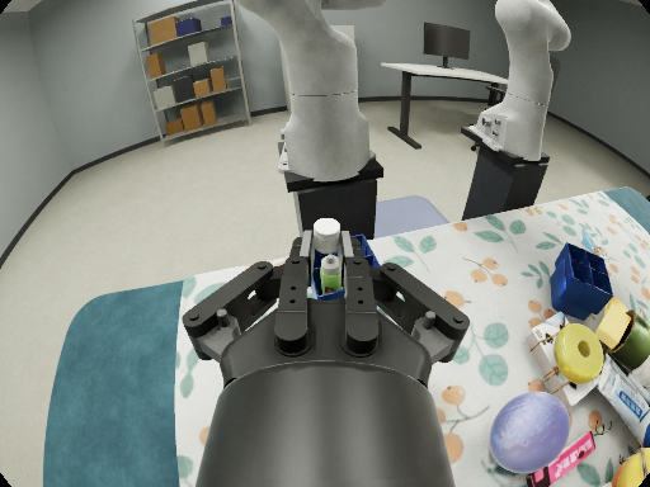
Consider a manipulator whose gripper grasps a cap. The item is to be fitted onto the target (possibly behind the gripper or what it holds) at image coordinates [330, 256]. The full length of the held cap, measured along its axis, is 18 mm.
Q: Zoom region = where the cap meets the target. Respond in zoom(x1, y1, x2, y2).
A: zoom(270, 170, 400, 300)
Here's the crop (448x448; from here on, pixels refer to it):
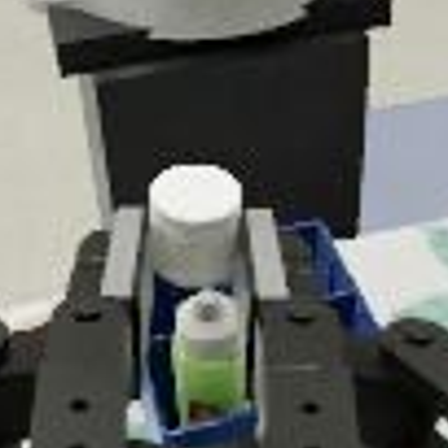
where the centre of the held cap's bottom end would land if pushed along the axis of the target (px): (198, 312)
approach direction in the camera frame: [0.06, 0.74, 0.67]
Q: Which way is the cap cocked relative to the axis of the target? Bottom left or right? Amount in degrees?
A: left, 4 degrees
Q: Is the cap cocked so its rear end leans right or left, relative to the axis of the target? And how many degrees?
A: right, 4 degrees
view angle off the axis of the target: 45 degrees
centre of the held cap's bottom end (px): (194, 258)
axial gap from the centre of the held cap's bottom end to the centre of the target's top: 16.0 mm
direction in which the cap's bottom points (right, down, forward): [-0.01, 0.73, 0.69]
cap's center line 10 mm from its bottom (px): (195, 222)
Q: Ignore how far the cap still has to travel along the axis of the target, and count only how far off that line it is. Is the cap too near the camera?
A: Yes
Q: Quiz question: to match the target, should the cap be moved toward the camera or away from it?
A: Away from it
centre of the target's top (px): (207, 296)
